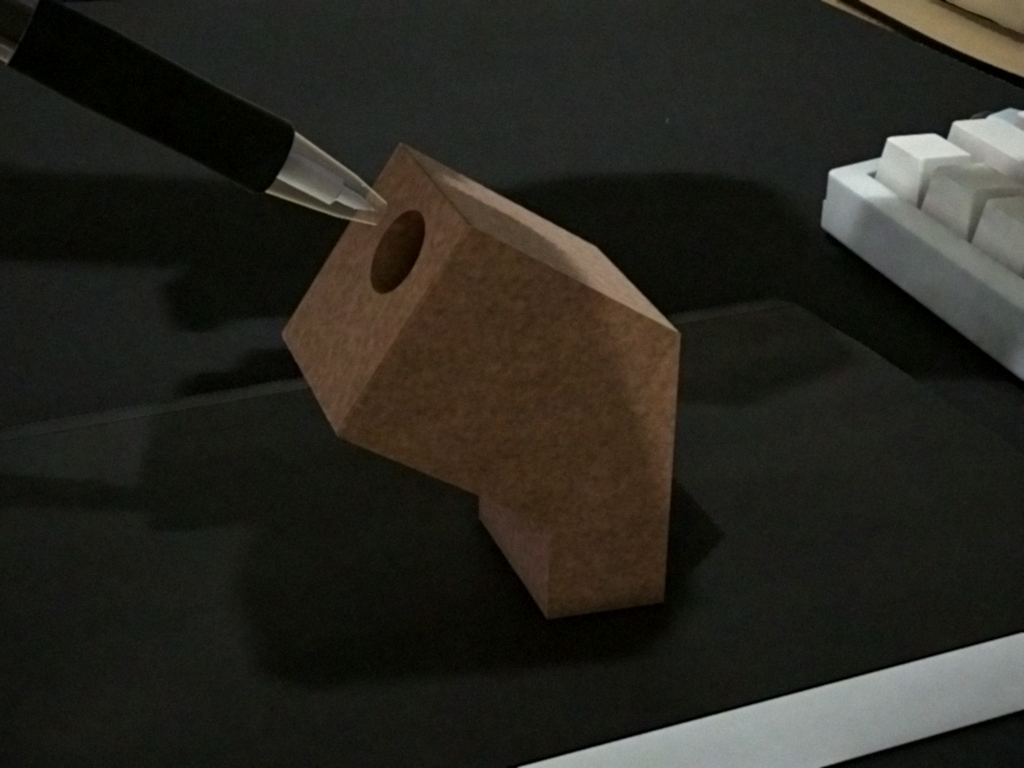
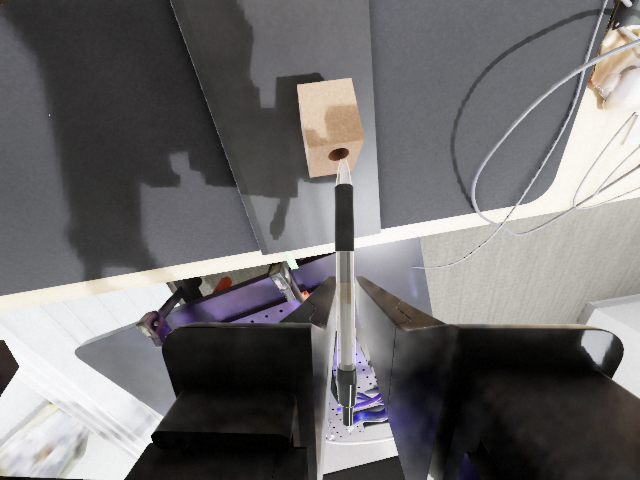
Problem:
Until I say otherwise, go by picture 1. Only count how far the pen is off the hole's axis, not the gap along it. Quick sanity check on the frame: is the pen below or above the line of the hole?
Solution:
Above
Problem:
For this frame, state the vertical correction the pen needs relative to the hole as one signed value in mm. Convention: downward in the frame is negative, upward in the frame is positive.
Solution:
-3.9 mm
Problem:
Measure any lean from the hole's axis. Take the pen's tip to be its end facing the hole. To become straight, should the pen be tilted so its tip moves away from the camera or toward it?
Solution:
It should be tilted so its tip moves away from the camera.
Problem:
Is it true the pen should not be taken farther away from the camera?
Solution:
No
